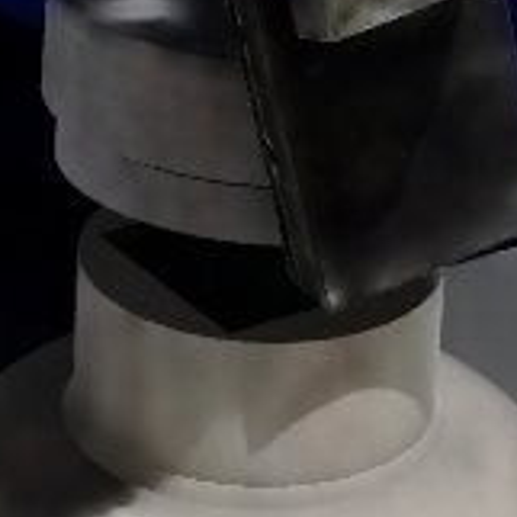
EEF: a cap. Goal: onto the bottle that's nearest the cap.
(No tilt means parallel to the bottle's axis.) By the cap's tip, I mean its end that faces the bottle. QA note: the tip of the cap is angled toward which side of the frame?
Left

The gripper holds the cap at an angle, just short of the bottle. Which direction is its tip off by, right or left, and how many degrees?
Left, 2 degrees

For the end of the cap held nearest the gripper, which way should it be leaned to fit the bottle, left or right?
left

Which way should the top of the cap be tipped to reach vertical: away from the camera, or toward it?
toward

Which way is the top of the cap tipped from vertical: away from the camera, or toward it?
away

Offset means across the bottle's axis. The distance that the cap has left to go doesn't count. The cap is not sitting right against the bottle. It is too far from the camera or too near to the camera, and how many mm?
Too far from the camera, by 4.1 mm.
